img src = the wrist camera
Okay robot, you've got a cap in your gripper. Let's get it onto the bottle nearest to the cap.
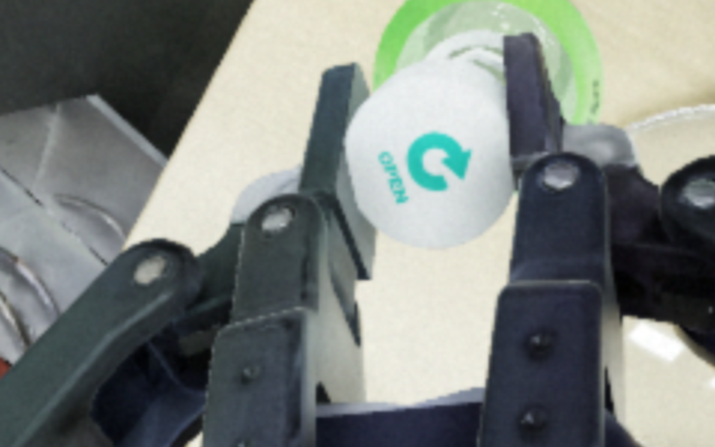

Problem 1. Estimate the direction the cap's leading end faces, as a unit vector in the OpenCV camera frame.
[0.15, -0.14, 0.98]
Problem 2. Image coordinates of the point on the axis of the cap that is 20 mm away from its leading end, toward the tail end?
(429, 162)
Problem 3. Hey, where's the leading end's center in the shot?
(443, 136)
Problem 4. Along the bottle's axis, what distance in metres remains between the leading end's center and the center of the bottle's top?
Can't tell exactly when looking along the axis: about 0.0150 to 0.0340 m. A side view would help.
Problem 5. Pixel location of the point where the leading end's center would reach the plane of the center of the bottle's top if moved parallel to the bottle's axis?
(453, 119)
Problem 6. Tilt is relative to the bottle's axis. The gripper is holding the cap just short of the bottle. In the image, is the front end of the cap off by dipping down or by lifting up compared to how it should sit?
up
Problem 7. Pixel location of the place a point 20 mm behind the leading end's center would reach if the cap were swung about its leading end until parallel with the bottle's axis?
(432, 156)
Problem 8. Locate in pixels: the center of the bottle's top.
(475, 110)
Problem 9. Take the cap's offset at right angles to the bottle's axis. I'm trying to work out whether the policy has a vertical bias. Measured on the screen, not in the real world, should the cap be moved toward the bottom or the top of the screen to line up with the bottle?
Top
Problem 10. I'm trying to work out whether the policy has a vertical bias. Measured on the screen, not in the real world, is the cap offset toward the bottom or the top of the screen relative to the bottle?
Bottom
